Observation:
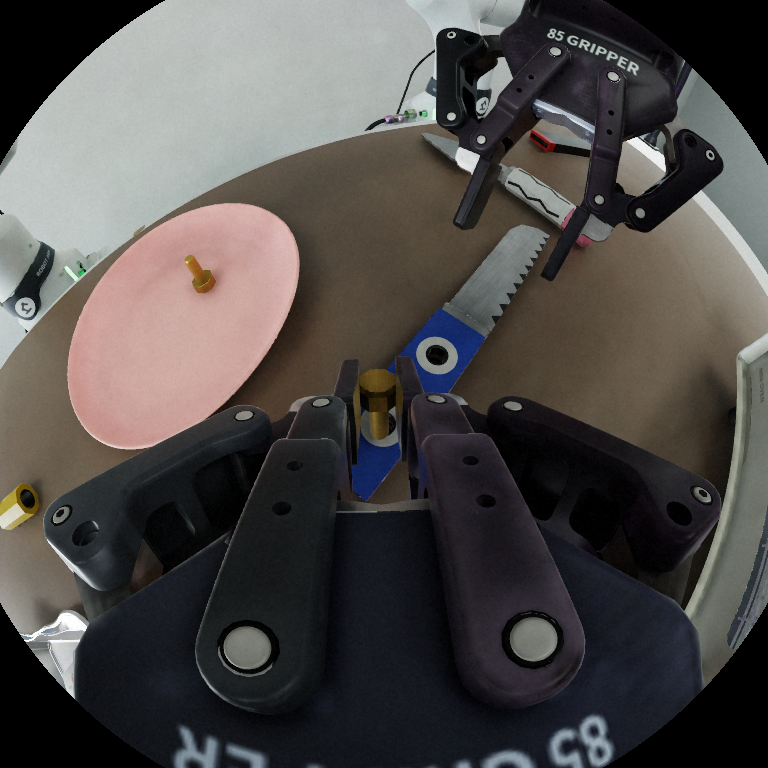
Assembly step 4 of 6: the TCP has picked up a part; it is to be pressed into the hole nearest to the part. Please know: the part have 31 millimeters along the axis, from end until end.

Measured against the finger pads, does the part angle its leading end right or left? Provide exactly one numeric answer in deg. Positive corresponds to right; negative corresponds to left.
1
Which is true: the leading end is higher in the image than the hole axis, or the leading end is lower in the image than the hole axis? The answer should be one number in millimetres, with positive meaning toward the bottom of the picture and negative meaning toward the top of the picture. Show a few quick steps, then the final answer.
Leading end at (379, 434), hole at (383, 423)
Gap along the axis ≈ 2.6 mm
Pushed straight in, it lands at (379, 435)
Its miss has a component of 12.1 px toward the bottom of the picture
Scale that way ≈ 2.17 px/mm
Offset = 12.1 / 2.17 = 5.6 mm
Answer: 5.6
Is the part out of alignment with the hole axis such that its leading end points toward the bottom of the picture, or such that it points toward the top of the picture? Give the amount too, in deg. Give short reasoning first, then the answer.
Leading end at (379, 434)
30 mm back along its center line: (377, 381)
If it were straight, that would be at (379, 416)
The difference has a component of 37.8 px toward the top of the picture
At about 2.66 px/mm, that's 37.8 / 2.66 = 14.2 mm
Its top leans asin(14.2 / 30) = 28° that way, so its leading end points toward the bottom of the picture
Answer: 28° down
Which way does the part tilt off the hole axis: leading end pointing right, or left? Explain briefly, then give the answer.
Leading end at (379, 434)
30 mm back along its center line: (377, 381)
If it were straight, that would be at (379, 416)
The difference has a component of 2.5 px left
At about 2.82 px/mm, that's 2.5 / 2.82 = 0.9 mm
Its top leans asin(0.9 / 30) = 2° that way, so its leading end points right
Answer: right
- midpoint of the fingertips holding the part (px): (377, 382)
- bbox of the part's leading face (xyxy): [371, 428, 388, 441]
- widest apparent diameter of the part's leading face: 17 px
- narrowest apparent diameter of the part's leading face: 13 px
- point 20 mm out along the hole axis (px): (383, 411)
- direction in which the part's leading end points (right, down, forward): [0.02, 0.76, 0.64]
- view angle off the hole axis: 14°
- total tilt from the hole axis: 28°
